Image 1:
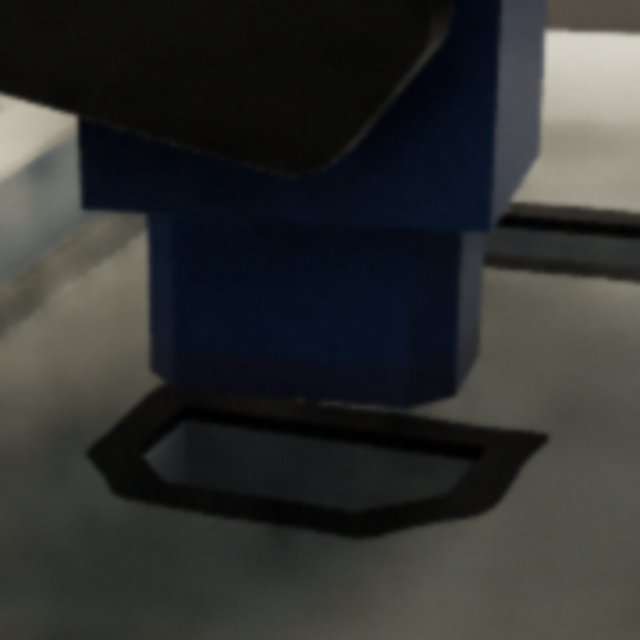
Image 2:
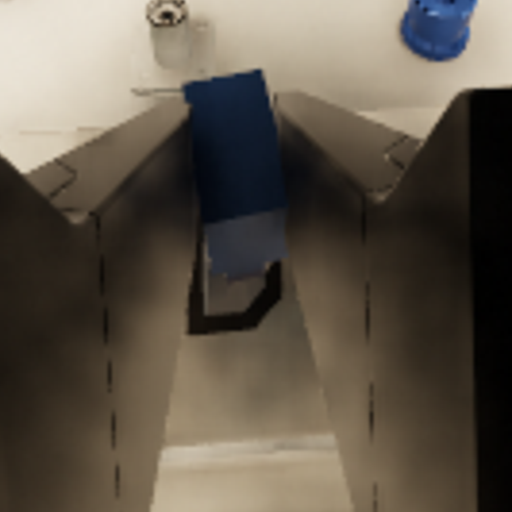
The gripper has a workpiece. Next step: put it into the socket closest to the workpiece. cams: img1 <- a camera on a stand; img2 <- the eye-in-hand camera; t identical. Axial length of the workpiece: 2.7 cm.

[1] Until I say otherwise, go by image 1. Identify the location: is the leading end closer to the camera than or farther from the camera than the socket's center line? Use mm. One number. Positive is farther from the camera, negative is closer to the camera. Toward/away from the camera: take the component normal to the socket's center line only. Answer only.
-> -2

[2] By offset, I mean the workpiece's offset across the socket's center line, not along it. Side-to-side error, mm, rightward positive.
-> 1 mm

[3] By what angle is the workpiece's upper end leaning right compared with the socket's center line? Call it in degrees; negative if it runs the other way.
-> 1
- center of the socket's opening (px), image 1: (295, 459)
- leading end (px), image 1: (308, 370)
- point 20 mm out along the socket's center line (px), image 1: (290, 109)
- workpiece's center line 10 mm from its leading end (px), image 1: (309, 191)
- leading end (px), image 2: (242, 224)
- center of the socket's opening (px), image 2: (232, 251)
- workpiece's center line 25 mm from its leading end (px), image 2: (235, 147)
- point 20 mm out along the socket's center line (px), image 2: (227, 198)
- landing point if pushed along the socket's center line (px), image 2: (243, 240)
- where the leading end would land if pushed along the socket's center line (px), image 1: (309, 477)
